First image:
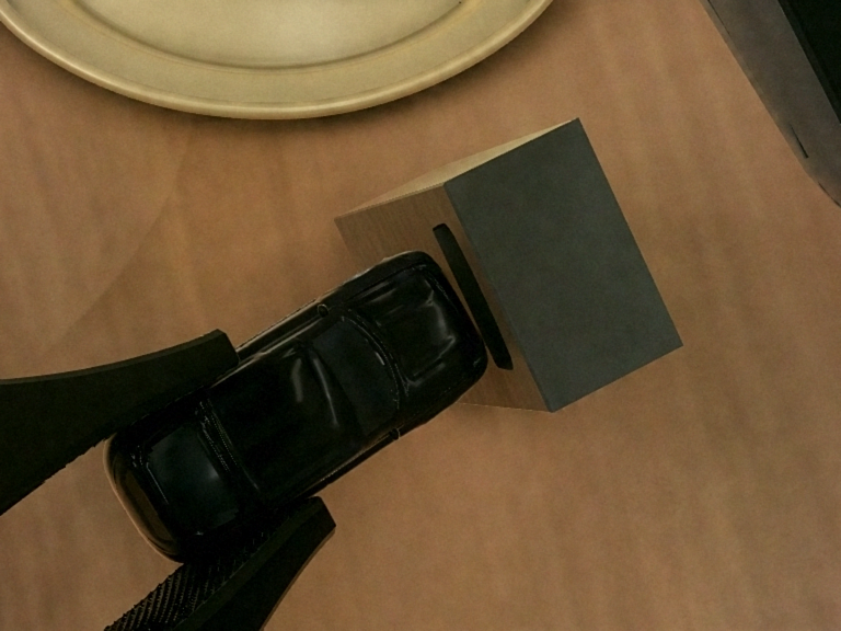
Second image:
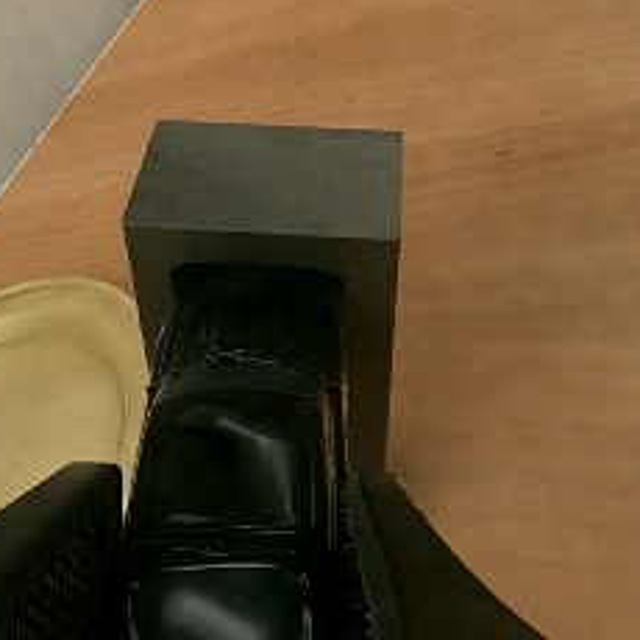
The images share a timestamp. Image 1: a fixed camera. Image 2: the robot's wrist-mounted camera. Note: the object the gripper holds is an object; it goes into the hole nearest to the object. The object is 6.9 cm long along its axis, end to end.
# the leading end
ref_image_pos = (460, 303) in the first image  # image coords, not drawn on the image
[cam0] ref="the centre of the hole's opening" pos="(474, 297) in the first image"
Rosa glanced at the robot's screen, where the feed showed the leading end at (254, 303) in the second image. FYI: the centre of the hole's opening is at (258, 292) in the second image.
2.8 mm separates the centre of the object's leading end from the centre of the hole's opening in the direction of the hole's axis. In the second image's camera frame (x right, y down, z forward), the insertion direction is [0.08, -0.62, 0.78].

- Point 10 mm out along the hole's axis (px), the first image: (424, 321)
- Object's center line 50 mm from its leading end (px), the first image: (221, 453)
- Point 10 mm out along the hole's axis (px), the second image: (249, 340)
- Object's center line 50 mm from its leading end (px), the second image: (232, 603)
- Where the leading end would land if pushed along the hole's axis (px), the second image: (257, 290)
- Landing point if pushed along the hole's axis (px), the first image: (474, 296)
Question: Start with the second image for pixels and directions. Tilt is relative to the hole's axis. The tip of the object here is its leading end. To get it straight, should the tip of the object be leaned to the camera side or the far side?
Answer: Lean it 5° to the camera side.
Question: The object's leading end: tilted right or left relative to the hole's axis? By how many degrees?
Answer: Left, 4°
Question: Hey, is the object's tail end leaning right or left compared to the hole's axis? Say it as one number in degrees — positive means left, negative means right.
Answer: -4
